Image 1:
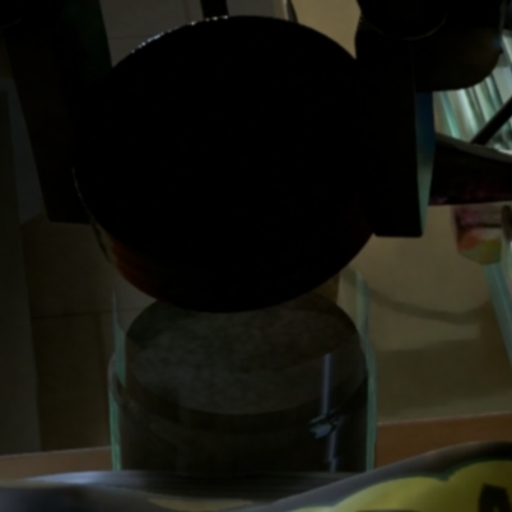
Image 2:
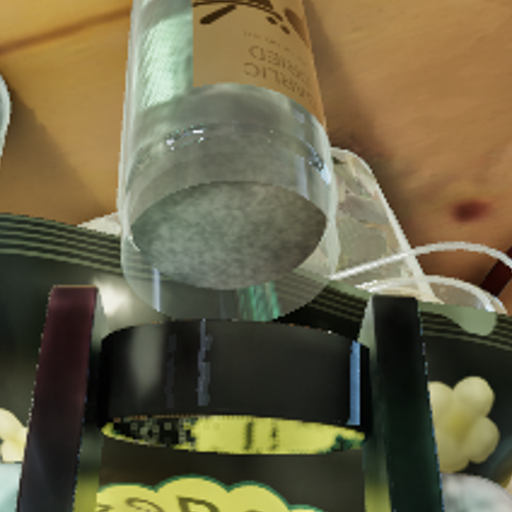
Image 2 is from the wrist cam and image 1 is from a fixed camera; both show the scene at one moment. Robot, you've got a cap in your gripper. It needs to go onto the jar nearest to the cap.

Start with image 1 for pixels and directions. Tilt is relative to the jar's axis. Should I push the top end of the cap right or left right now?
Right
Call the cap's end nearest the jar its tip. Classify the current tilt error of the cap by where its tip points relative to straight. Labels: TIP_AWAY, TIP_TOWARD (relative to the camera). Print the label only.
TIP_AWAY
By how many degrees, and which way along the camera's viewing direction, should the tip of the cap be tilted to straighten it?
22° toward the camera
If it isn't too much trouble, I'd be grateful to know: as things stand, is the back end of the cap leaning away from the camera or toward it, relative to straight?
Toward
